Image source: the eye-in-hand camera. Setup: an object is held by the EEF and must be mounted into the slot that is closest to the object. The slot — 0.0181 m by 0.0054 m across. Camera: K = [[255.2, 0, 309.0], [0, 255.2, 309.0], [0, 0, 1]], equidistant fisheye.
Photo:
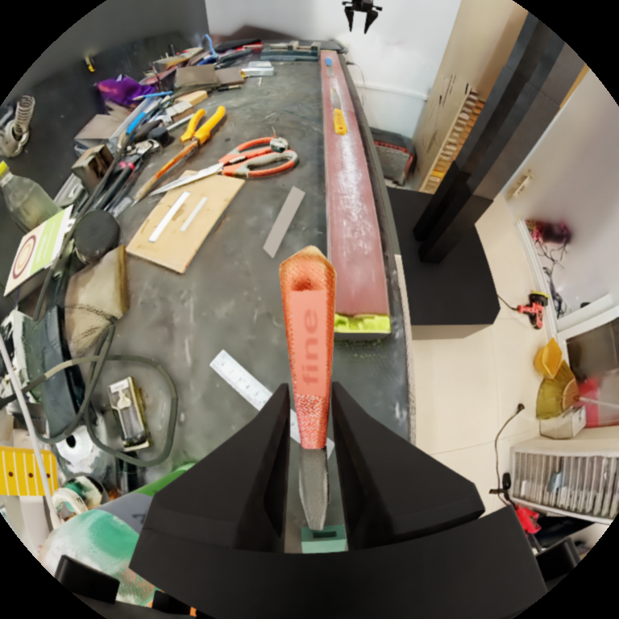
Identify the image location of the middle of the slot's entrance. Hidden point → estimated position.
[324, 534]

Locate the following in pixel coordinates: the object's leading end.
[316, 529]

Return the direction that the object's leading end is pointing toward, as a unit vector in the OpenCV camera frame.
[0.03, 0.97, 0.25]

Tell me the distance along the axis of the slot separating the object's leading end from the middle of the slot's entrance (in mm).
4 mm

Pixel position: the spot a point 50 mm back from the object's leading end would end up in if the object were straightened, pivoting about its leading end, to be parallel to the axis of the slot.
[315, 491]

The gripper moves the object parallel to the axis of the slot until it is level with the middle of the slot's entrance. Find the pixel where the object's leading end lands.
[316, 531]

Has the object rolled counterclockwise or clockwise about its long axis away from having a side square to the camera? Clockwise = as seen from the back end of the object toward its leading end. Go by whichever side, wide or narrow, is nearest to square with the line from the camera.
clockwise

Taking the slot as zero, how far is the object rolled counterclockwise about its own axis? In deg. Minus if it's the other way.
-13

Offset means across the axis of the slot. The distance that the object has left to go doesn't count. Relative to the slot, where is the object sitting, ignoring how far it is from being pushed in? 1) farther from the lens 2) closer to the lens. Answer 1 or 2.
1

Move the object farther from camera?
No

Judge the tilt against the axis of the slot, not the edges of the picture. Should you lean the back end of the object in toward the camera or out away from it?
away

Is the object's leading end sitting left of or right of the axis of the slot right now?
left

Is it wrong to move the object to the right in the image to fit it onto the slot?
No

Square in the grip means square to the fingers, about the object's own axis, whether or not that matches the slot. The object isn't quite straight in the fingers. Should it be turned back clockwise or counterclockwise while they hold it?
It should be turned back counterclockwise, 12 degrees.

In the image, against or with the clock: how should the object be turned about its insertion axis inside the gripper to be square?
against the clock
